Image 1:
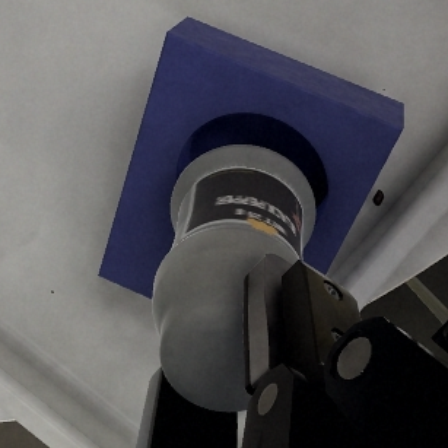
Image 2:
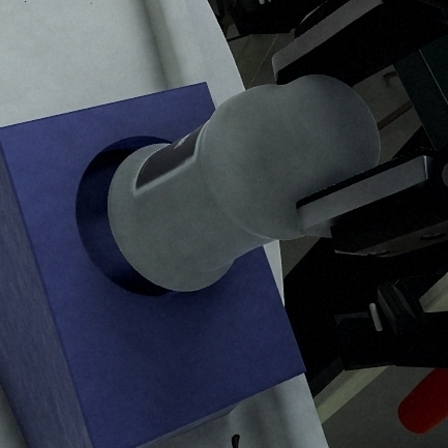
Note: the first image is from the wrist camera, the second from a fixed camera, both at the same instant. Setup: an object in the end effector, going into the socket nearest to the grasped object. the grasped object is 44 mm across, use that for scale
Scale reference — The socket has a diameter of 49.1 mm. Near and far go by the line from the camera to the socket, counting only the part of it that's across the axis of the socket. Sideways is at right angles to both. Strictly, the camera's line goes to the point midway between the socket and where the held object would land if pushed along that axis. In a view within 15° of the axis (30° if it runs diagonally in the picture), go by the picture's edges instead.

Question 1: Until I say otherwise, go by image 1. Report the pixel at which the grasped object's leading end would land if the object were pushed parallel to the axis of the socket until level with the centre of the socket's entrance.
(249, 195)
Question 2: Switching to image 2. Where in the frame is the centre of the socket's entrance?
(152, 214)
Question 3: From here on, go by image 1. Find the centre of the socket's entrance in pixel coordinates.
(249, 185)
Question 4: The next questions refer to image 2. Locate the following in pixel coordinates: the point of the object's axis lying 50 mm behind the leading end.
(282, 157)
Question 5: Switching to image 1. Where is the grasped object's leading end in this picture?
(242, 209)
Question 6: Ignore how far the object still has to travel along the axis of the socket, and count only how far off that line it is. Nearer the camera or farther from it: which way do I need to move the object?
Nearer the camera.
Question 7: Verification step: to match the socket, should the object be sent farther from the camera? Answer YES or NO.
NO
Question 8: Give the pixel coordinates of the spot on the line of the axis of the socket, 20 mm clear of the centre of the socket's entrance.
(235, 216)
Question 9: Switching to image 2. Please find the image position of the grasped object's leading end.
(172, 217)
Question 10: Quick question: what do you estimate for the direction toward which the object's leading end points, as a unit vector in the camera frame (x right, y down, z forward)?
[-0.50, 0.34, 0.80]
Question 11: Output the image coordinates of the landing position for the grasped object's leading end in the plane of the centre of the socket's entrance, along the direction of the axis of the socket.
(158, 223)
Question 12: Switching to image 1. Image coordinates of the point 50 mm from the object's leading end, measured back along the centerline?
(230, 309)
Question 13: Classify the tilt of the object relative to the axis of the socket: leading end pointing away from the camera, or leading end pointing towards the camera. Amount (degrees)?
Away, 4 deg
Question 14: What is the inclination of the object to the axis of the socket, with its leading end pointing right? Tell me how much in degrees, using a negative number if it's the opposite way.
-8
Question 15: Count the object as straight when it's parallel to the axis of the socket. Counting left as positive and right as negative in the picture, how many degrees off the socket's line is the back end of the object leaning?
-8°
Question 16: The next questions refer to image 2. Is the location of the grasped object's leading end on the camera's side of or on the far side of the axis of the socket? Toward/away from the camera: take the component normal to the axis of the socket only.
Far side
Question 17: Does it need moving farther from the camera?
No.
